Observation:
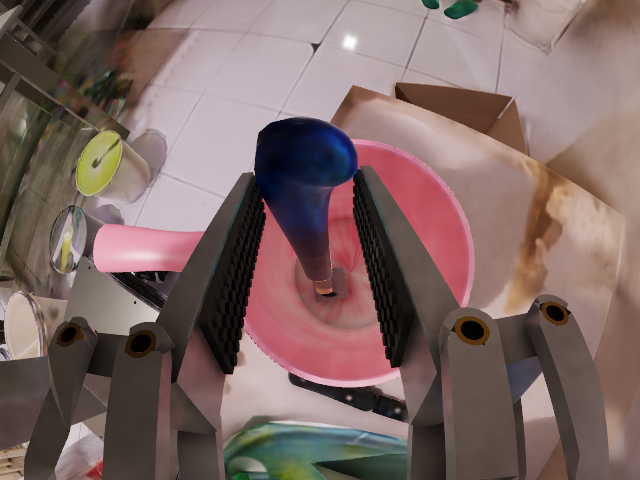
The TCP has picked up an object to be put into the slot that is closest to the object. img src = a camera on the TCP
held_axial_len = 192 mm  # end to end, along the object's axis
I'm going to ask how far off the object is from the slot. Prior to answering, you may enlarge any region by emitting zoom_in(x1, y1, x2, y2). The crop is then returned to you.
zoom_in(280, 240, 380, 340)
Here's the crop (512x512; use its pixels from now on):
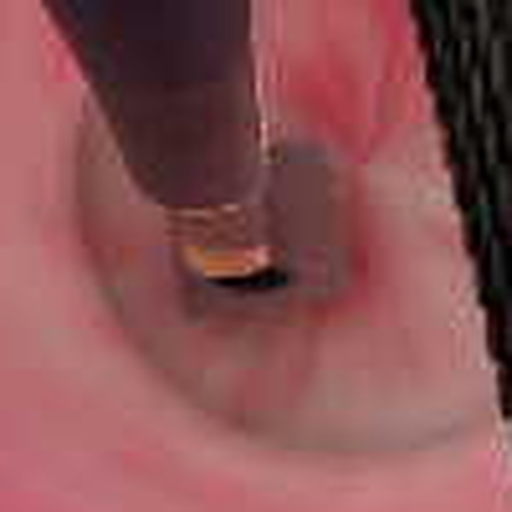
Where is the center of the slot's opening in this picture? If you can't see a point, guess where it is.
(250, 280)
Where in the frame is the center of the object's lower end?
(231, 271)
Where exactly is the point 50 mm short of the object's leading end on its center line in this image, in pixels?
(208, 177)
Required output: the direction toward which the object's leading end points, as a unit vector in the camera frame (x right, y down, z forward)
[0.08, 0.42, 0.90]
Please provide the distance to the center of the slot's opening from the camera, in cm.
27.2 cm
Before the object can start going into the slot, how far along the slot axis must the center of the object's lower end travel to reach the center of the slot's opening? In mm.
Unclear from nearly end-on: probably 0 to 19 mm. A look from the side would settle it.
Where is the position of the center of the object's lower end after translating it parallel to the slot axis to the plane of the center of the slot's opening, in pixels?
(235, 271)
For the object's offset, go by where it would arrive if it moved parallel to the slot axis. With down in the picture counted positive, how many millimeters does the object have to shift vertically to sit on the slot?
1.6 mm
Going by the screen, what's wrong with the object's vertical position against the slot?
It's high
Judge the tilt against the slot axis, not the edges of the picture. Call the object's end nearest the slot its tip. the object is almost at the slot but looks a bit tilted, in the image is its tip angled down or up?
its tip is angled down.
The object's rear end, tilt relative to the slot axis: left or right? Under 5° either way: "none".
none
